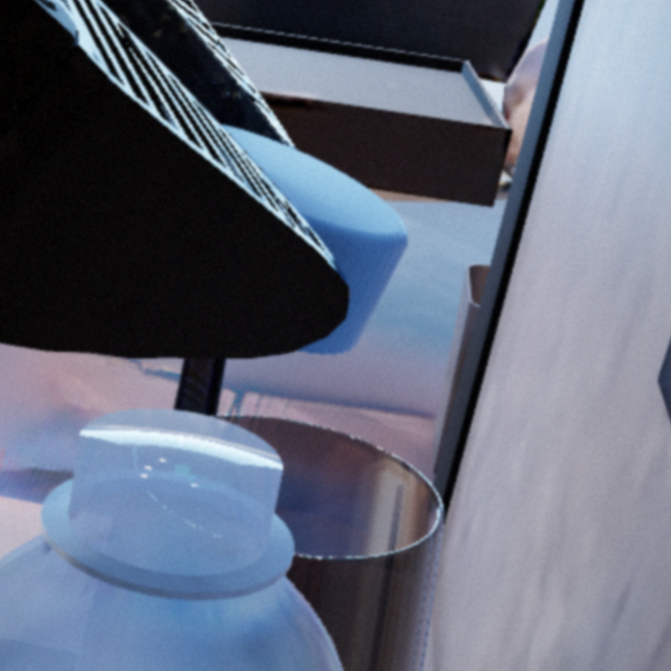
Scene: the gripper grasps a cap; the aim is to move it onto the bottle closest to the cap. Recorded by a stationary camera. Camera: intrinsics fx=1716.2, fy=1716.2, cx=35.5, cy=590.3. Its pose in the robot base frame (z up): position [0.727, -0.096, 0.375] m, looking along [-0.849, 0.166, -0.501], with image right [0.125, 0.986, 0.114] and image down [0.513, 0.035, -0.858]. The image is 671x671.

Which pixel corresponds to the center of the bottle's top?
x=180, y=452

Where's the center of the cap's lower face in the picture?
x=236, y=287

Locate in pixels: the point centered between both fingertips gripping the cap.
x=313, y=320

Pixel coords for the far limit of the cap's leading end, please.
x=241, y=250

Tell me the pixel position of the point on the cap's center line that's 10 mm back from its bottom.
x=273, y=207

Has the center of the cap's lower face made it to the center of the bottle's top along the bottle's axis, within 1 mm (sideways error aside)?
No

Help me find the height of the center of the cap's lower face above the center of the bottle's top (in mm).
22.6 mm

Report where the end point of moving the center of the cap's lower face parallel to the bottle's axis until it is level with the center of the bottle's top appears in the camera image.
x=204, y=464

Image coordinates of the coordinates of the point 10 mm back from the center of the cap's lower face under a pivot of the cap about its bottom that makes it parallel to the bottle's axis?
x=252, y=202

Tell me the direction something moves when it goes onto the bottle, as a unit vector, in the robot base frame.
[0.00, 0.00, -1.00]

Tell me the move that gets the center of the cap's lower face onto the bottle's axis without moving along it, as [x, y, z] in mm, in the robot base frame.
[-3.1, -2.3, 0.0]

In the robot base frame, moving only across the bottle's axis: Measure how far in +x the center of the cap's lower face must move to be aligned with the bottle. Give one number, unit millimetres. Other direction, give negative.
-3.1

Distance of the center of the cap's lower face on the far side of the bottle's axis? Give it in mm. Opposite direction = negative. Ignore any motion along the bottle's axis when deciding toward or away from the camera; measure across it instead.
-2.4

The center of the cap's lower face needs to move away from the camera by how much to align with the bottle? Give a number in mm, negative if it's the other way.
2.4

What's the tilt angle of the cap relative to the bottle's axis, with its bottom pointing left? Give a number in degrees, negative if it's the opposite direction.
14

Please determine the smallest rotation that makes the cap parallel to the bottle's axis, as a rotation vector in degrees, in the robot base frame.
[14, -2, 0]

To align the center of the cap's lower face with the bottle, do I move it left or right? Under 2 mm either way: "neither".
Left

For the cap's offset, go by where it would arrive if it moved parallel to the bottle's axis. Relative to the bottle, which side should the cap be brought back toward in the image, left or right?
Left
